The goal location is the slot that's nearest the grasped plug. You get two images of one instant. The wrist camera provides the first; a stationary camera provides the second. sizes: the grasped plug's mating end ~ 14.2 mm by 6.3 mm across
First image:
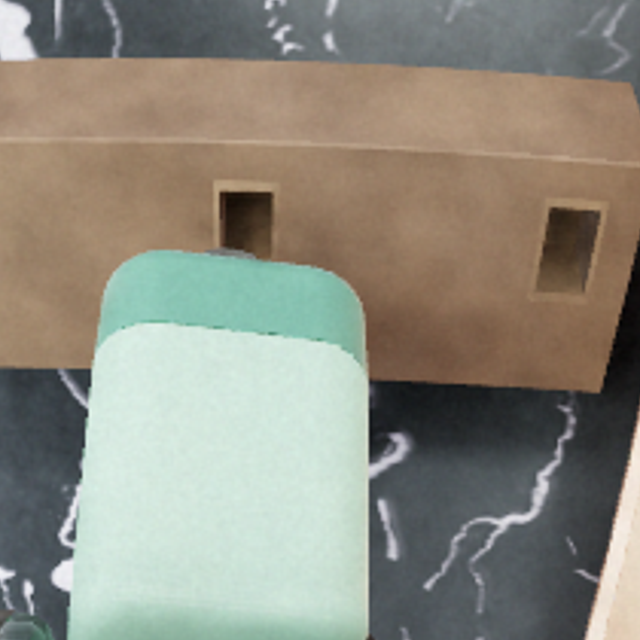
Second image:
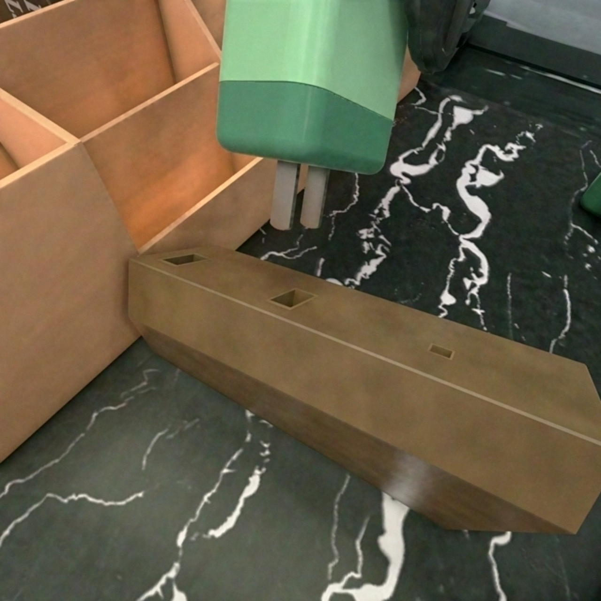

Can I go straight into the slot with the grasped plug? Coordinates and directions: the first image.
Not yet. Roll the grasped plug 8 deg counterclockwise, as seen from its rear end. Move the grasped plug 2 mm right and 8 mm away from the camera. Then slide it straight in.
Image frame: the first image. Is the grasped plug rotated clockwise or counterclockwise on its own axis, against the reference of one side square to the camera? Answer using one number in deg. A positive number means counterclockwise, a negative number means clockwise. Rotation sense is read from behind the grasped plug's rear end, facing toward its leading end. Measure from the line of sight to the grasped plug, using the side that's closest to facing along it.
-5
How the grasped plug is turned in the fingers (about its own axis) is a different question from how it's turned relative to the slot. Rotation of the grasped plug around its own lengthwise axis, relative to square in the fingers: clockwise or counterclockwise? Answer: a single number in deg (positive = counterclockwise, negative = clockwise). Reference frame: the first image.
-6
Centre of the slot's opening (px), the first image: (246, 235)
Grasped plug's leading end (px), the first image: (223, 292)
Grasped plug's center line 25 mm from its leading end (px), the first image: (215, 443)
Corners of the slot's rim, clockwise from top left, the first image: (219, 190), (273, 192), (272, 278), (220, 276)
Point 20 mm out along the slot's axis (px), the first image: (238, 332)
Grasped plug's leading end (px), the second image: (295, 228)
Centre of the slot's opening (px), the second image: (293, 297)
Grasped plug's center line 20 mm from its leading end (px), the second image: (307, 147)
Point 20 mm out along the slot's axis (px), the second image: (304, 233)
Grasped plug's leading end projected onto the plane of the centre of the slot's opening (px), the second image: (283, 306)
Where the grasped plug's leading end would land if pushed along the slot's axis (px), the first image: (233, 185)
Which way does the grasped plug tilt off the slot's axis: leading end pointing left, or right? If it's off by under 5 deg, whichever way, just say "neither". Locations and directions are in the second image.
neither
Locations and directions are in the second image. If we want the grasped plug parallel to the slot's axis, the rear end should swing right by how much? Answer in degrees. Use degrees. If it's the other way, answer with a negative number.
1
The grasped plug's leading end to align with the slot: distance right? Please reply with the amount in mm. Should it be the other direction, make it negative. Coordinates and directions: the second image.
3
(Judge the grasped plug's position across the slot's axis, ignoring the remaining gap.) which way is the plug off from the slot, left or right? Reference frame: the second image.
left
